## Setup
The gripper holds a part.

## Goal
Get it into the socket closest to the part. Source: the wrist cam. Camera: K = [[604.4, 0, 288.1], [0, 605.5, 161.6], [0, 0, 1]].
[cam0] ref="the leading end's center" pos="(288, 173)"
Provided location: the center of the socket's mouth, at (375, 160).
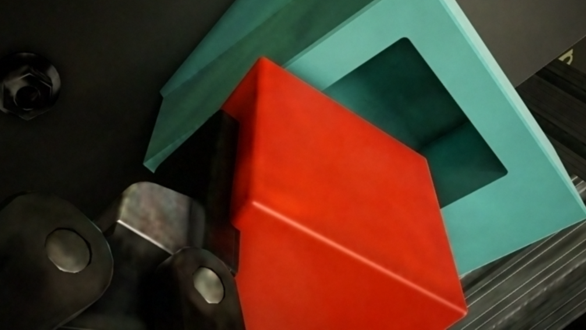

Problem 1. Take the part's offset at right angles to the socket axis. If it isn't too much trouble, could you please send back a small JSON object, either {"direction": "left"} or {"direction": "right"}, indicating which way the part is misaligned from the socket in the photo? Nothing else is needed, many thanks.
{"direction": "left"}
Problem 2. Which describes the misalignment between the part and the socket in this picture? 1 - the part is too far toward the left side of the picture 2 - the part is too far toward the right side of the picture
1
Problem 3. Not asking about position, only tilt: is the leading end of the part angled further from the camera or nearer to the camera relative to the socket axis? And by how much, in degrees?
0°
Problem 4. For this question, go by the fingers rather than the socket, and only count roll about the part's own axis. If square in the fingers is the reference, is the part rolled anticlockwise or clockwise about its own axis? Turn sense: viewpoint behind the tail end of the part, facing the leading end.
Anticlockwise
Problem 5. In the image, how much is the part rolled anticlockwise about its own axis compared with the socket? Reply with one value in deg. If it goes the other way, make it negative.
15
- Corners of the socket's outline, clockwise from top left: (237, 147), (405, 35), (509, 173), (352, 254)
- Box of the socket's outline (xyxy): [237, 35, 509, 254]
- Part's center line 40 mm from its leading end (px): (287, 312)
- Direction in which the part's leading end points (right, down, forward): [0.00, -0.63, 0.78]
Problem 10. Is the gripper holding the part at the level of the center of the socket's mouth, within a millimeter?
No
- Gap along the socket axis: 5.0 mm
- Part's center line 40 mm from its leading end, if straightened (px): (286, 312)
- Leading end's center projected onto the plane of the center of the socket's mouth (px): (288, 160)
